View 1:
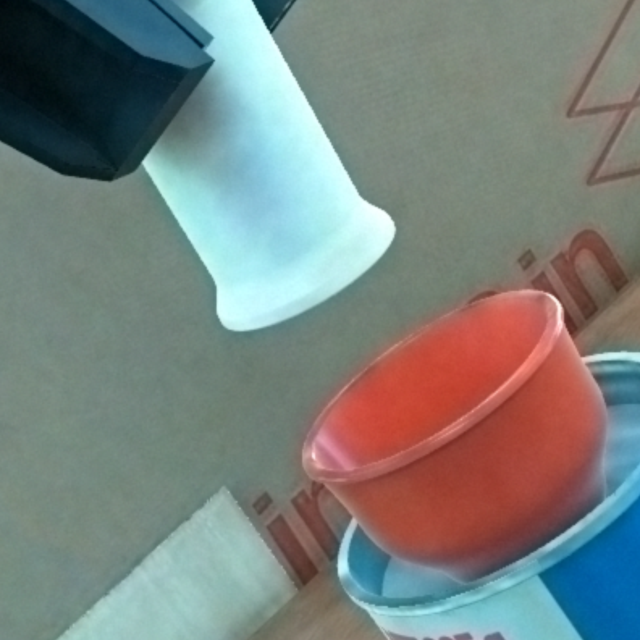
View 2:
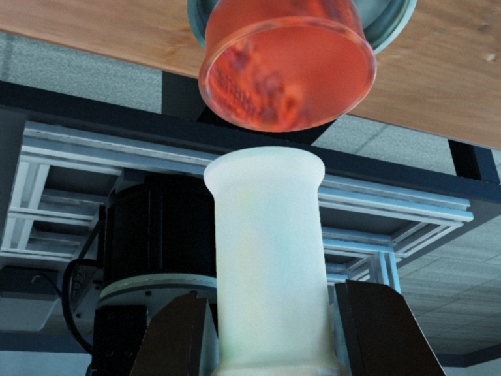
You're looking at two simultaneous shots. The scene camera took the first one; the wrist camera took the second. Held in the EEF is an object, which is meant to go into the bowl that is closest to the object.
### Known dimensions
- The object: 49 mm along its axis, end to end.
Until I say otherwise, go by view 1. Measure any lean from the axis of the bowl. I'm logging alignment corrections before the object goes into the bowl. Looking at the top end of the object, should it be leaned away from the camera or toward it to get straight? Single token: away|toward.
away
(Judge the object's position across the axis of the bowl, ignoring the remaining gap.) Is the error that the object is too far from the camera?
No
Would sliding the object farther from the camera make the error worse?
No
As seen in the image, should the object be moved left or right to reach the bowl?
Right
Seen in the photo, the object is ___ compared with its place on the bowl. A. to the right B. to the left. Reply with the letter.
B
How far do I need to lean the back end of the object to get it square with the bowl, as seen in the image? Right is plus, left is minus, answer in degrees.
-4°
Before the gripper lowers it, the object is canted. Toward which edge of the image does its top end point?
Right
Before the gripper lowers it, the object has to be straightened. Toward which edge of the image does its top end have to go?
Left
